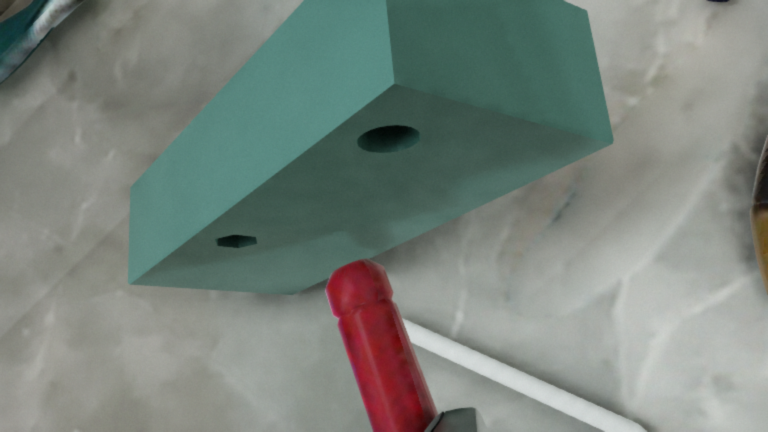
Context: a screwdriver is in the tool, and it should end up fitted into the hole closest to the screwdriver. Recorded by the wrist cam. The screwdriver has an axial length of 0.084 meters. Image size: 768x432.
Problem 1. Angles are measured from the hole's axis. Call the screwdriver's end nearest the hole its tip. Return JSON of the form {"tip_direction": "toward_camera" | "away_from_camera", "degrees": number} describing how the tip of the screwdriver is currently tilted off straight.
{"tip_direction": "toward_camera", "degrees": 3}

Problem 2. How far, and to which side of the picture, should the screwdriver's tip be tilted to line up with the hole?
15° to the right

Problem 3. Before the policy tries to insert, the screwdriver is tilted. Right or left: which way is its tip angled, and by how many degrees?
Left, 15 degrees

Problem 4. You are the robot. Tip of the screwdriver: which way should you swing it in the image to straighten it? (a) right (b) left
a

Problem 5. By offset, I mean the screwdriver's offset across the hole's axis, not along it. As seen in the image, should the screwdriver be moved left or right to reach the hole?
Right

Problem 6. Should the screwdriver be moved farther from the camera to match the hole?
Yes
